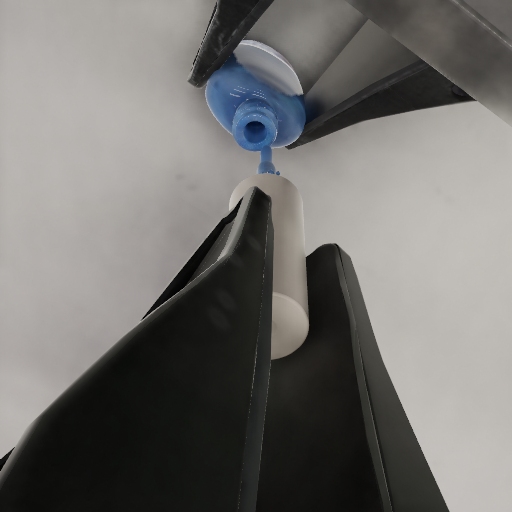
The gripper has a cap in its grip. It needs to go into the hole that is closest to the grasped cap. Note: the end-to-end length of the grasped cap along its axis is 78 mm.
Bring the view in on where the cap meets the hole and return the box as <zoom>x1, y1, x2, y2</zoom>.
<zoom>210, 100, 310, 200</zoom>
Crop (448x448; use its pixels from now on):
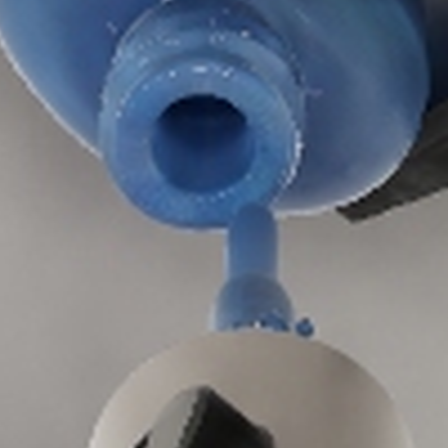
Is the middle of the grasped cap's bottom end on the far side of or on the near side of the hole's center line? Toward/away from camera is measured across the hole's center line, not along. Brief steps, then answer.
Leading end at (253, 212), hole at (202, 146)
Gap along the axis ≈ 1.7 mm
Pushed straight in, it lands at (253, 201)
Its miss has a component of 53.5 px to the far side
Scale that way ≈ 15.4 px/mm
Offset = 53.5 / 15.4 = 3.5 mm
Final answer: Far side
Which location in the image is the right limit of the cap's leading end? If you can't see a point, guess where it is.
(276, 212)
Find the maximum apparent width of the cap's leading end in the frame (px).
45
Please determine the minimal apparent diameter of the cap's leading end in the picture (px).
42
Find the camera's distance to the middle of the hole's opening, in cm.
17.2 cm
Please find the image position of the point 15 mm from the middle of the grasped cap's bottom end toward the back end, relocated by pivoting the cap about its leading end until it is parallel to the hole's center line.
(252, 316)
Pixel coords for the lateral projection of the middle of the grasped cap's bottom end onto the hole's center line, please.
(201, 156)
